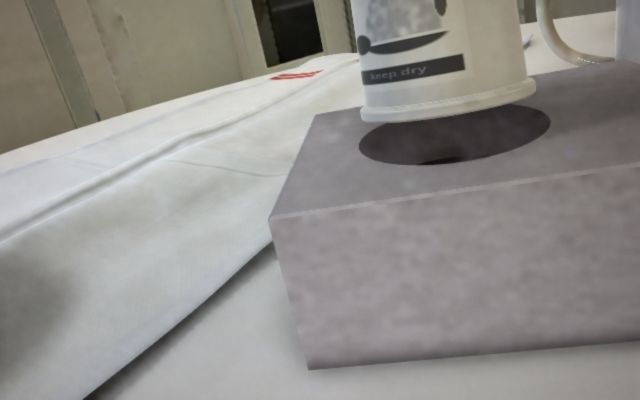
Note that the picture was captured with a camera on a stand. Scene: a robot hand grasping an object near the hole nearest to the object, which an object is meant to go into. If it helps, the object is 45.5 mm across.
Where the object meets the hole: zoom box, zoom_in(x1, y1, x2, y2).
zoom_in(240, 0, 610, 370)
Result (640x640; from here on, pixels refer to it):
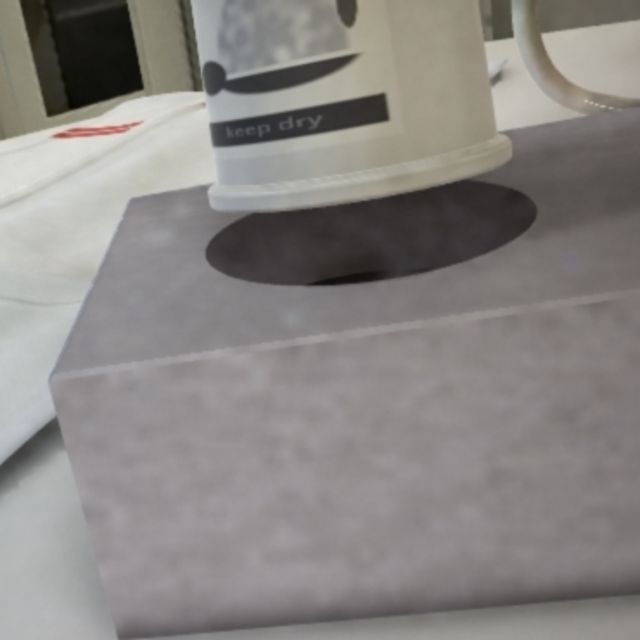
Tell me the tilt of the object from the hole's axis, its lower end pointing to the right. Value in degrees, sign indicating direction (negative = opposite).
1
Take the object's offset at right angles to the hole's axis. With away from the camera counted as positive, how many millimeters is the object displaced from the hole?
3.1 mm
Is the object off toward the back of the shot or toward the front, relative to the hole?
Toward the back
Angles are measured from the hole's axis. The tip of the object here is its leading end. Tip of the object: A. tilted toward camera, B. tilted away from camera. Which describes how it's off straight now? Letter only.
A
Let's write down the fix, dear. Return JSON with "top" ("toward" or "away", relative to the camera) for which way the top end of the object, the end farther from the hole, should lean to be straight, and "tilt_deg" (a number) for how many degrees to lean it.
{"top": "toward", "tilt_deg": 8}
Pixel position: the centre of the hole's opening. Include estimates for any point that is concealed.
[362, 225]
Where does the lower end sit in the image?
[354, 181]
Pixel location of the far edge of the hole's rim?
[357, 185]
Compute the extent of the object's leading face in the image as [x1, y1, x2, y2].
[210, 152, 511, 214]
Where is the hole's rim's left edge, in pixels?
[205, 247]
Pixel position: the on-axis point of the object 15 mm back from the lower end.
[342, 83]
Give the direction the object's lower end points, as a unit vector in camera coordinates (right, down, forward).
[0.19, 0.95, 0.25]
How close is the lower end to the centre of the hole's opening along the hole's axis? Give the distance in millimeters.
6.3 mm
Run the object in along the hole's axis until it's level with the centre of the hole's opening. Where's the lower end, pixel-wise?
[359, 220]
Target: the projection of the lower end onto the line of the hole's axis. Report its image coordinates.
[358, 186]
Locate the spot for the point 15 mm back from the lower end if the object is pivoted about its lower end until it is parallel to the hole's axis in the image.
[343, 84]
